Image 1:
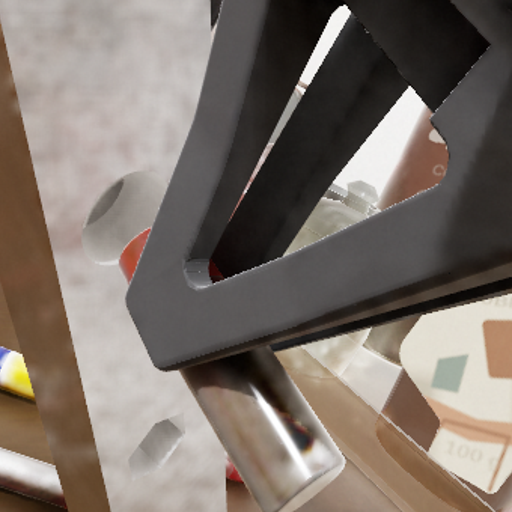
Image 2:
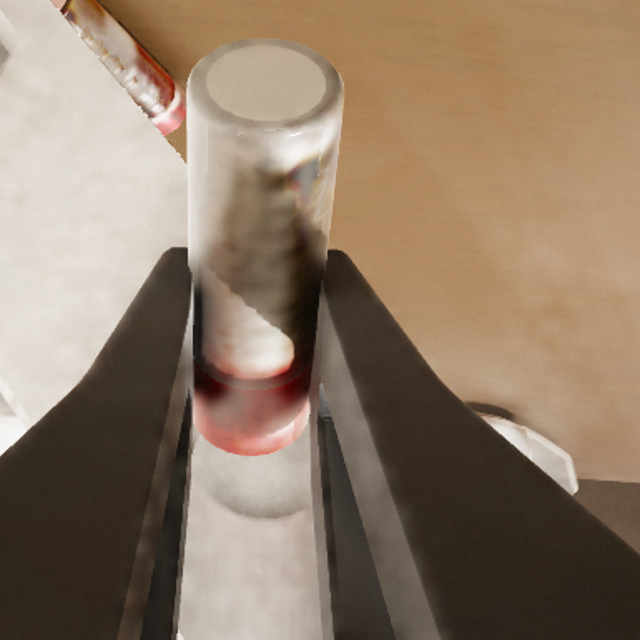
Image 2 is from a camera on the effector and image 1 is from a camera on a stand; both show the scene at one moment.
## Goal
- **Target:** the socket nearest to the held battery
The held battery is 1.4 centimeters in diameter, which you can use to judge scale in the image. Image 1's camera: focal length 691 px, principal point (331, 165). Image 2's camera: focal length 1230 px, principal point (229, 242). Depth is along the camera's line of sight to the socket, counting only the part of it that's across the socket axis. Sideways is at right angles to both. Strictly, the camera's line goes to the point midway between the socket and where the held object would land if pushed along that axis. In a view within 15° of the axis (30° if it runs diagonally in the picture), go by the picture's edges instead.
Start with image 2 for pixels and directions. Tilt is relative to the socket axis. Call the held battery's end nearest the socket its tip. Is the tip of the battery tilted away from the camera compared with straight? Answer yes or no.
no
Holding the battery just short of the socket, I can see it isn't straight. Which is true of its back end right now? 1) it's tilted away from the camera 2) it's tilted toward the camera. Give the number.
1
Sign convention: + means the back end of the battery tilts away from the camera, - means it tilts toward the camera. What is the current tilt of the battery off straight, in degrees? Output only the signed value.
+19
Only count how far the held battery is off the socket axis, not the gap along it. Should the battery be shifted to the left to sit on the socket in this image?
No
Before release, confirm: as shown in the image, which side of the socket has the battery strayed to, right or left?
Left
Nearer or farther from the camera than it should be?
farther
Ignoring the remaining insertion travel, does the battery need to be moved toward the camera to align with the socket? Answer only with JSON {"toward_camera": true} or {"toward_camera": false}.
{"toward_camera": true}
